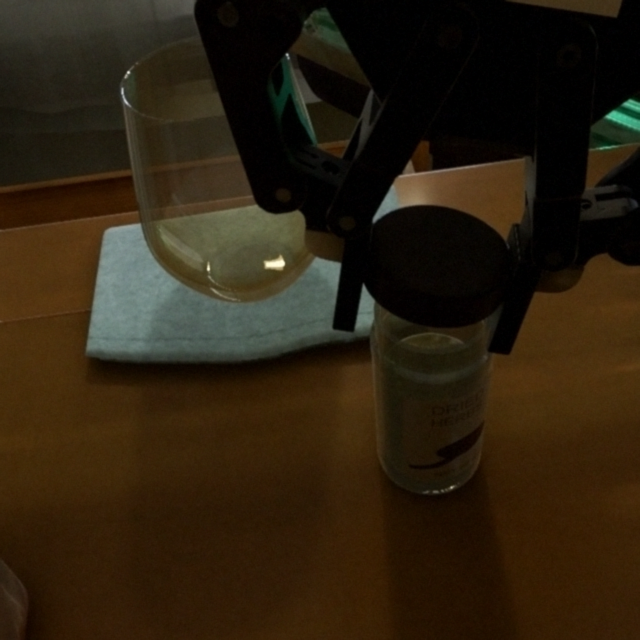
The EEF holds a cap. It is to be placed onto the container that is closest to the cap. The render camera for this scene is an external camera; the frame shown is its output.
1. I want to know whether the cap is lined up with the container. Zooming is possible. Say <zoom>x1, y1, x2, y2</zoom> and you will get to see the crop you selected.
<zoom>320, 170, 540, 390</zoom>
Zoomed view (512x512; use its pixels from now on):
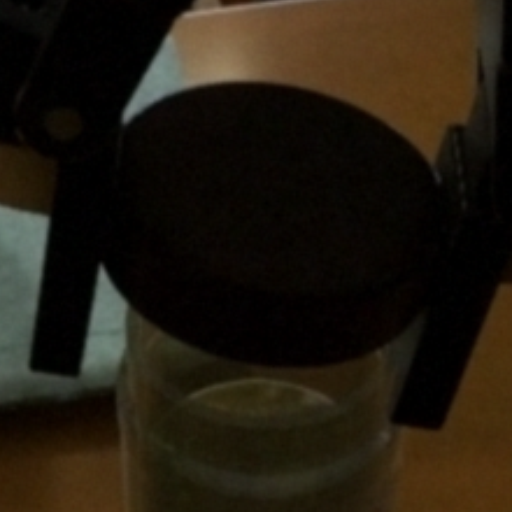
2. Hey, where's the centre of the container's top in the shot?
x=263, y=321
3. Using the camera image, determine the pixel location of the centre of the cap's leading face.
x=260, y=250
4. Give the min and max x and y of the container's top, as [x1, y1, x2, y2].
[124, 226, 403, 428]
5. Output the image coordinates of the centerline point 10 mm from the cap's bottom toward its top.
x=275, y=192
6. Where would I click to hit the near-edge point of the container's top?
x=260, y=429
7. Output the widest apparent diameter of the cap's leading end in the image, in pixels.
336 px
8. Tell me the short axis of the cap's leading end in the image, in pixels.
214 px
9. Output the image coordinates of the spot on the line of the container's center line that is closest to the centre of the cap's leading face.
x=266, y=250
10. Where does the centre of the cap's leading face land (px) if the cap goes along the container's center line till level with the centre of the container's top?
x=258, y=321
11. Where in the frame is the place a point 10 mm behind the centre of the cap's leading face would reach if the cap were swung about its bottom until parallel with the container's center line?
x=261, y=194
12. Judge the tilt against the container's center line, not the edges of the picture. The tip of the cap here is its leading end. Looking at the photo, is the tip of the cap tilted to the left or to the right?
To the left.
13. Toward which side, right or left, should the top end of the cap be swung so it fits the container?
left
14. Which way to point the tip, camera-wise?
Away from the camera.
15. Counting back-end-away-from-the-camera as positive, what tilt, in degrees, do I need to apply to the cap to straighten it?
-4 degrees
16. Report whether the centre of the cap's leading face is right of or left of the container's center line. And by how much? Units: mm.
Left, 0.8 mm
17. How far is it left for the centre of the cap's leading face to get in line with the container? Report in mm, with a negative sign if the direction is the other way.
-0.8
